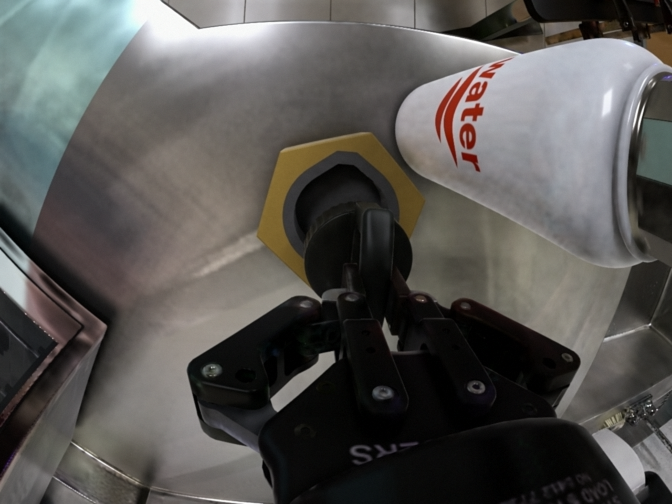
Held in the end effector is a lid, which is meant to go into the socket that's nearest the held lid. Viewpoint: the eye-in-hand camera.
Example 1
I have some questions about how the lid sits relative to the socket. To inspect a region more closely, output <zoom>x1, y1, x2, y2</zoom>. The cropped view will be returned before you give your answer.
<zoom>240, 120, 480, 360</zoom>
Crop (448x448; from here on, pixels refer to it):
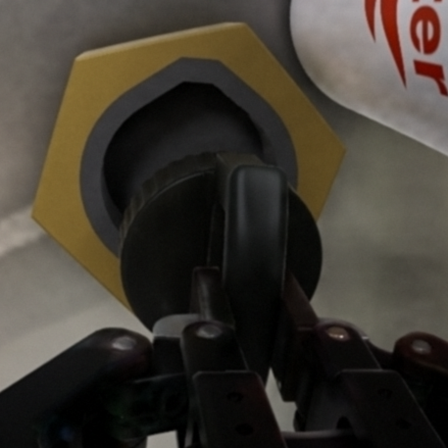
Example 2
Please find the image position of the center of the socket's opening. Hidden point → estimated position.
(190, 181)
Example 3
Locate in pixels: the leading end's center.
(214, 244)
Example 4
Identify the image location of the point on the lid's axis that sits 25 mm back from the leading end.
(225, 273)
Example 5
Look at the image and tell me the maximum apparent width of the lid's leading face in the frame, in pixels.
190
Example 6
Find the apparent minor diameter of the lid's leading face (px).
175
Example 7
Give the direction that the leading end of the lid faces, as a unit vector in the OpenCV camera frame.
[-0.09, -0.37, 0.93]
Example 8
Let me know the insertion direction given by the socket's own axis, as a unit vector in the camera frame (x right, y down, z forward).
[-0.08, -0.37, 0.93]
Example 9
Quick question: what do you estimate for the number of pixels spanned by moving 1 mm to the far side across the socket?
2.4
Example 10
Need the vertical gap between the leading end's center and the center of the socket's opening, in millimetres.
27.2
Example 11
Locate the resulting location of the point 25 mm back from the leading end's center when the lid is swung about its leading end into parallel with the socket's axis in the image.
(225, 272)
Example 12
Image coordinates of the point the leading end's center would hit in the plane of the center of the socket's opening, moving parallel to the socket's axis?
(205, 219)
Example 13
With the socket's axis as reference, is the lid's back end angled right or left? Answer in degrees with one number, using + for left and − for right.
0
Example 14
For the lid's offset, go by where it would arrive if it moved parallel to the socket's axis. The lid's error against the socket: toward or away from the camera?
Away
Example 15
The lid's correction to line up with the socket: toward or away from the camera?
Toward
